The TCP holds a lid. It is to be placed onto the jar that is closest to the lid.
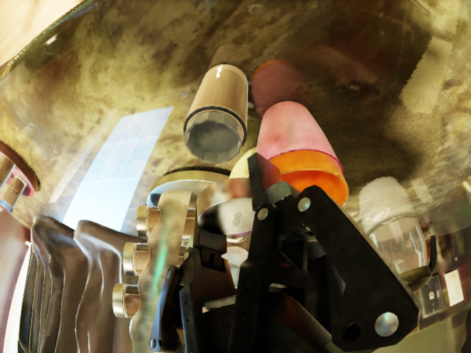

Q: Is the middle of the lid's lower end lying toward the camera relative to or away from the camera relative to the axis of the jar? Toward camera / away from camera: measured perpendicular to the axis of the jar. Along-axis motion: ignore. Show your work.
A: Leading end at (233, 200), jar at (212, 143)
Gap along the axis ≈ 32.0 mm
Pushed straight on, it lands at (236, 161)
Its miss has a component of 15.0 px away from the camera
Scale that way ≈ 1.09 px/mm
Offset = 15.0 / 1.09 = 13.8 mm
Final answer: Away
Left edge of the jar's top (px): (183, 140)
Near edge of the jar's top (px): (214, 119)
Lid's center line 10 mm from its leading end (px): (236, 215)
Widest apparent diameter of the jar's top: 58 px
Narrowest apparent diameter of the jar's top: 43 px
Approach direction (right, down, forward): [0.06, -0.76, 0.64]
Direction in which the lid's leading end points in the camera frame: [-0.16, -0.77, 0.62]
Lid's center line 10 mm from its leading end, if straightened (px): (232, 215)
